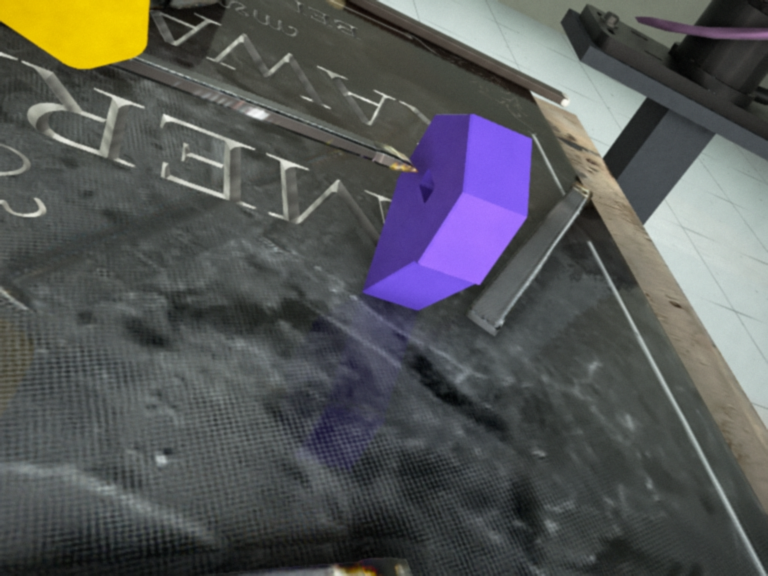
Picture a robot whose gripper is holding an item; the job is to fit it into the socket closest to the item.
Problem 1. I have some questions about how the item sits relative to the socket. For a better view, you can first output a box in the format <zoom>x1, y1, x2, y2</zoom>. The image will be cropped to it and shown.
<zoom>300, 50, 490, 240</zoom>
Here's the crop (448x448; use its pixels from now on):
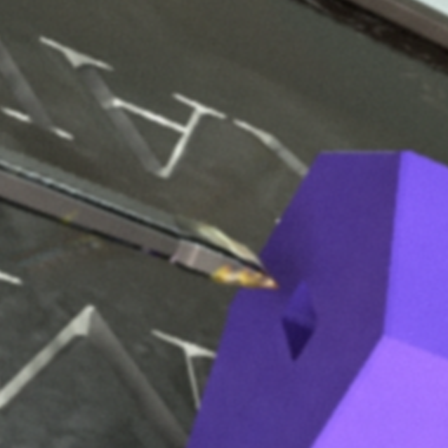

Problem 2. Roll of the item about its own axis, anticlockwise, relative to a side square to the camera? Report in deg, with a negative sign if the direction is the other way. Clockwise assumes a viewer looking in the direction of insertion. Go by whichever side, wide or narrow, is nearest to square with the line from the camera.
-15.2

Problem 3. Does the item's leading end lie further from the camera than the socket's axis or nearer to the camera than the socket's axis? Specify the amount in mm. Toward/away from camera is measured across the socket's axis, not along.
0.1 mm nearer

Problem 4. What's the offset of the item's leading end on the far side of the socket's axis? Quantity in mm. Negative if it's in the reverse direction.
-0.1

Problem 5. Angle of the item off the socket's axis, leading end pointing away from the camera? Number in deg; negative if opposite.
0.8

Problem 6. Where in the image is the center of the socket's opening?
(299, 319)

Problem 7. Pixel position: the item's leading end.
(270, 275)

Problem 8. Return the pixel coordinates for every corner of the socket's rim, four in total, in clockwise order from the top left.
(304, 276), (318, 323), (293, 364), (280, 316)

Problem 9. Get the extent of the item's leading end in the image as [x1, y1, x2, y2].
[259, 258, 280, 292]

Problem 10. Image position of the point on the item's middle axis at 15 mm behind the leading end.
(133, 224)

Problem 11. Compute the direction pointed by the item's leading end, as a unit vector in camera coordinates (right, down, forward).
[0.88, 0.27, 0.38]

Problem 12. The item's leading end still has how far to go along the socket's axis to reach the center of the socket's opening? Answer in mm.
4.6 mm

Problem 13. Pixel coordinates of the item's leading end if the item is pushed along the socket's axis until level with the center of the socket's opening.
(310, 291)

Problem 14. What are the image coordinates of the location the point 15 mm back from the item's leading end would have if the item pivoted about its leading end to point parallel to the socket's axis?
(133, 222)
